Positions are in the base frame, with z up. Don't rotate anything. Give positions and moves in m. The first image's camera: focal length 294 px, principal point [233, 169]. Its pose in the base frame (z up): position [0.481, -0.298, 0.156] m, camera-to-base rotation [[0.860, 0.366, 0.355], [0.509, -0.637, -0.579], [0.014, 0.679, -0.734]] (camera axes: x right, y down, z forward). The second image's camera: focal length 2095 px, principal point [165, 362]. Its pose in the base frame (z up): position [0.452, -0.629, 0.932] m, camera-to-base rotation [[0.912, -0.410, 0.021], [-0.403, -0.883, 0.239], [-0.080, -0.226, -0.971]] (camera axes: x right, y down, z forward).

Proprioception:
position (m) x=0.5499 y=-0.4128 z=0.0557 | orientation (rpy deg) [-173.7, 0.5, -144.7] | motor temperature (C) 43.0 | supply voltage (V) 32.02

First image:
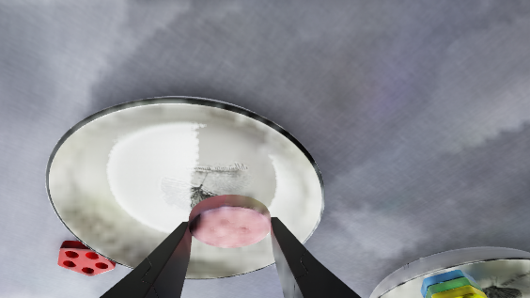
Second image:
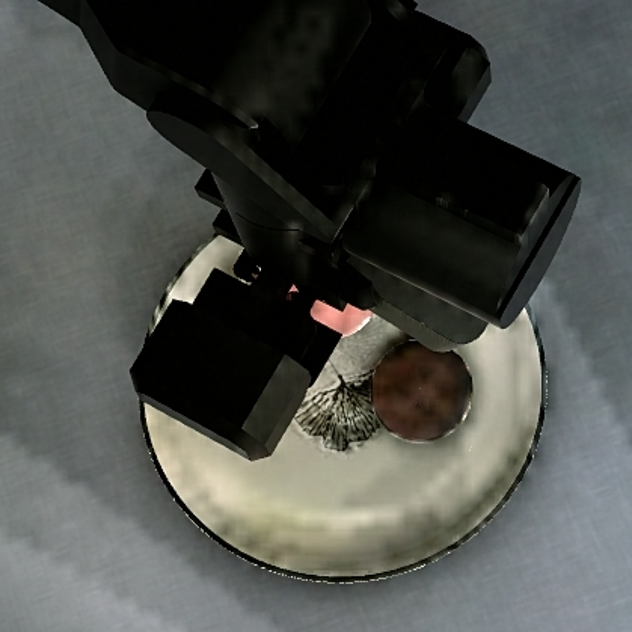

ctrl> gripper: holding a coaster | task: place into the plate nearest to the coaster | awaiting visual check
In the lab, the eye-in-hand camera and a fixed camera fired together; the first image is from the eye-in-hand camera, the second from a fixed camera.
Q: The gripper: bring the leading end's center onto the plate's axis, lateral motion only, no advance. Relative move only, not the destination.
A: x=-0.0100 y=-0.0357 z=0.0000
